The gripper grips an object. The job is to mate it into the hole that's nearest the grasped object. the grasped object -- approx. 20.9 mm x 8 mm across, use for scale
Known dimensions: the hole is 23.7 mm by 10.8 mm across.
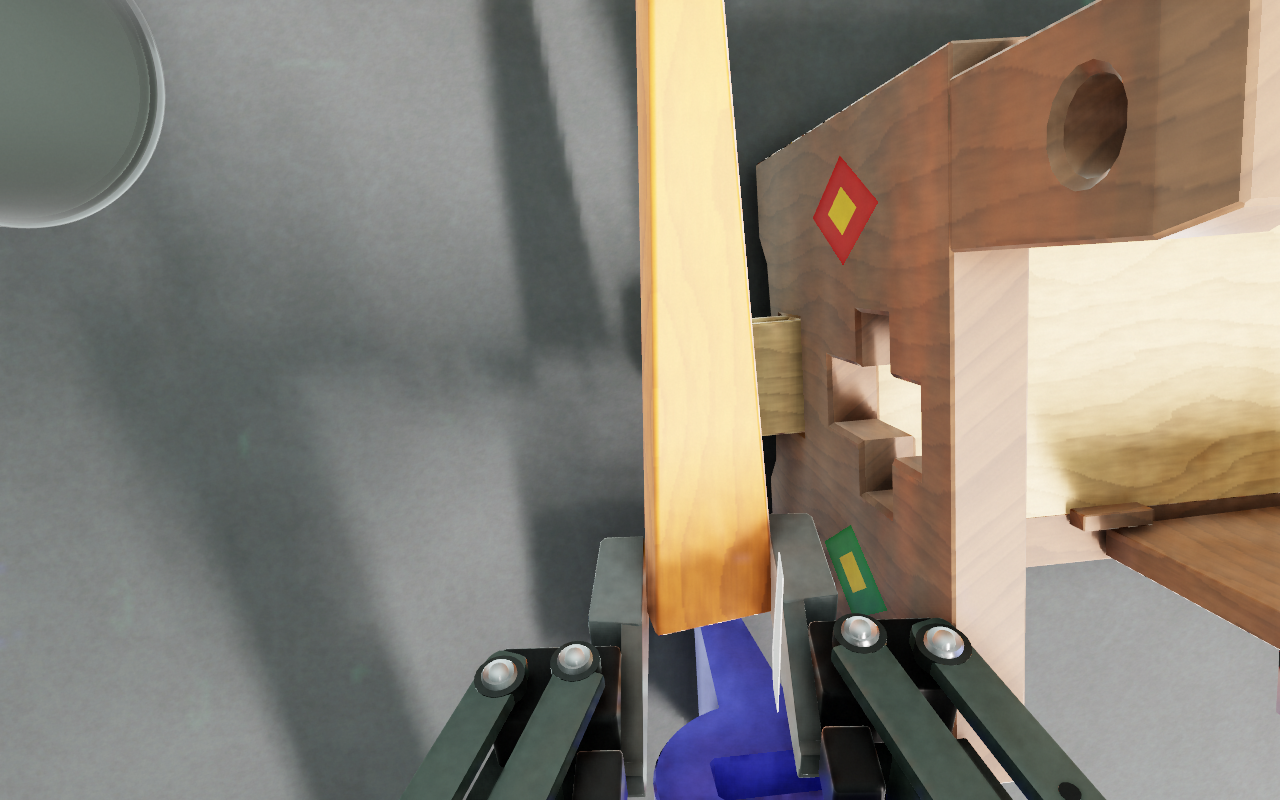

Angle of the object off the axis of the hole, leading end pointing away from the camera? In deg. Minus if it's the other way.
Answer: +12

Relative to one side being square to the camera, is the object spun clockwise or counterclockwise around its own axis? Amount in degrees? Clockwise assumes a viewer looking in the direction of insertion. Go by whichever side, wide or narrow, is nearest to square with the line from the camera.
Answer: 16° counterclockwise

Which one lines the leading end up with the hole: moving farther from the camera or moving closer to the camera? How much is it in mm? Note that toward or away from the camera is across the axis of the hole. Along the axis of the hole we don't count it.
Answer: 3.7 mm closer

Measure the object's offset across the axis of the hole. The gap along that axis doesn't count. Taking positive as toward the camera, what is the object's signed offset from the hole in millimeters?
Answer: -3.7 mm

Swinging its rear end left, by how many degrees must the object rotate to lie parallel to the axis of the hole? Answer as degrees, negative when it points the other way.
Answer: 0

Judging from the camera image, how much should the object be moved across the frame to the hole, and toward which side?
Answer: 11.0 mm toward the right

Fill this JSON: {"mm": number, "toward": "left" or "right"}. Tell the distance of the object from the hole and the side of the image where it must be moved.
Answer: {"mm": 11.0, "toward": "right"}

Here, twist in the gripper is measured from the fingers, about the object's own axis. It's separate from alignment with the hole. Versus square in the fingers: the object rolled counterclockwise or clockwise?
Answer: counterclockwise

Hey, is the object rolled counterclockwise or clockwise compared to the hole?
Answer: counterclockwise
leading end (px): [711, 612]
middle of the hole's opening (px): [783, 771]
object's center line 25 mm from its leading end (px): [703, 480]
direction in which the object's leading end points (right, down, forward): [0.08, 0.93, 0.37]
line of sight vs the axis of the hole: 54°
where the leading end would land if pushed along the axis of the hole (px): [718, 756]
